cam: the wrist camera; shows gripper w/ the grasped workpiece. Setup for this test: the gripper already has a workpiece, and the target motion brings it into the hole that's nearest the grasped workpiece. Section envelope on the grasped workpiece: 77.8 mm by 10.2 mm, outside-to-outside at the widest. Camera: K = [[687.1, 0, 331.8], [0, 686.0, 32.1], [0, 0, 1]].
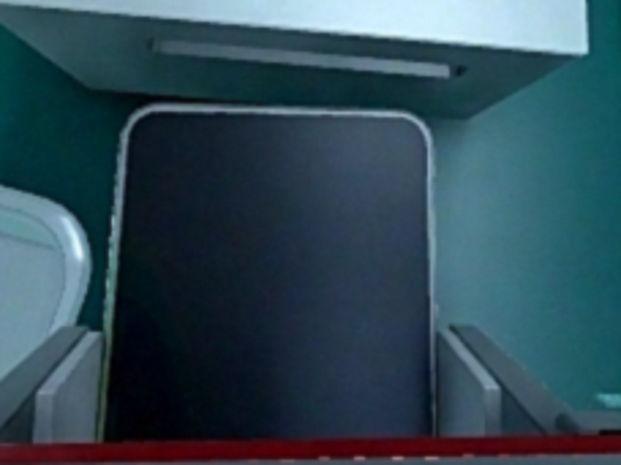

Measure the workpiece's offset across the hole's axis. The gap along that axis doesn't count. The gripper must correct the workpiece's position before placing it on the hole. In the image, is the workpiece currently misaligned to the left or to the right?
To the left

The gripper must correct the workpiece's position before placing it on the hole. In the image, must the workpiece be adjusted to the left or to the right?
To the right

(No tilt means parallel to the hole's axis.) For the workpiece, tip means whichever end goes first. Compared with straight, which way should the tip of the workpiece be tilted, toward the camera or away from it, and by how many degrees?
Away from the camera, 2°

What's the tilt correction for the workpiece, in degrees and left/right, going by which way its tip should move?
3° right
